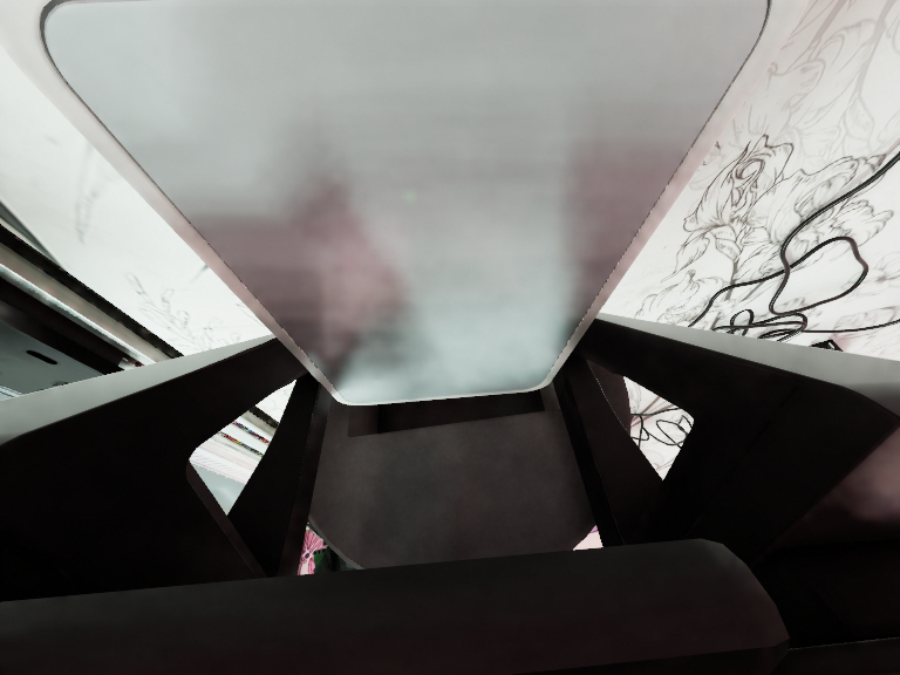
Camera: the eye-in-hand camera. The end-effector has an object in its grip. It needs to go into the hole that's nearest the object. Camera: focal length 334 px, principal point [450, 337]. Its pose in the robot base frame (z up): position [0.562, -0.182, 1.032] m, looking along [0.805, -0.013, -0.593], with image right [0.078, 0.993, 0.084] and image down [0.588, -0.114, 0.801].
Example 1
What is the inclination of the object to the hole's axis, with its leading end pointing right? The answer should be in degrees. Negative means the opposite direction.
-6
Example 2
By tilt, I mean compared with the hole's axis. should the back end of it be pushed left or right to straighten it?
left
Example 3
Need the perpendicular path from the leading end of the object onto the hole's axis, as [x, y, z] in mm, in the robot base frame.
[0.0, 0.6, 2.9]
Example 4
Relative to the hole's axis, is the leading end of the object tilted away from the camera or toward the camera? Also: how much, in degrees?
away, 9 deg
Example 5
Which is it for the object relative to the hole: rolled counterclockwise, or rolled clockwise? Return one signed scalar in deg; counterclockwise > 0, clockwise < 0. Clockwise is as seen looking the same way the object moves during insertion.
0
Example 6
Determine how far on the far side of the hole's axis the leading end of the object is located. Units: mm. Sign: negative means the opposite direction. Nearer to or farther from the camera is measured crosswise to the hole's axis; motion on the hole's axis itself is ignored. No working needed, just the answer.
+2.9
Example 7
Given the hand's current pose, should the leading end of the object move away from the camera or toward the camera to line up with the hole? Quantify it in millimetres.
toward, 2.9 mm
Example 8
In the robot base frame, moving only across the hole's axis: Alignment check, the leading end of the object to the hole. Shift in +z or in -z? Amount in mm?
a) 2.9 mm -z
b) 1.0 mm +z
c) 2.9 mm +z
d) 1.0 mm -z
c
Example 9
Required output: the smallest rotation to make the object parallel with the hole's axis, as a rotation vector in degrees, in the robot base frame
[1, -8, 7]
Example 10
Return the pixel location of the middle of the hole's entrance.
[448, 386]
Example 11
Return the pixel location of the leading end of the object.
[442, 368]
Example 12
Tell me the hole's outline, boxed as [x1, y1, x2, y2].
[347, 339, 561, 437]
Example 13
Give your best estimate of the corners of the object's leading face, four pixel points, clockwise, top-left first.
[355, 347], [524, 334], [536, 391], [352, 407]
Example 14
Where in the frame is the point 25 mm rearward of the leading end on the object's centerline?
[440, 333]
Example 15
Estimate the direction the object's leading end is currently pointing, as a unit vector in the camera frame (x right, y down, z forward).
[0.01, 0.48, 0.88]
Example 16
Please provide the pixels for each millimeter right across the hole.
2.8
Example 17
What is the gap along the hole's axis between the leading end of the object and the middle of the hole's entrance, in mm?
7.7 mm
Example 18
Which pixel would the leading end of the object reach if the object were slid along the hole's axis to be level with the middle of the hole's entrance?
[446, 379]
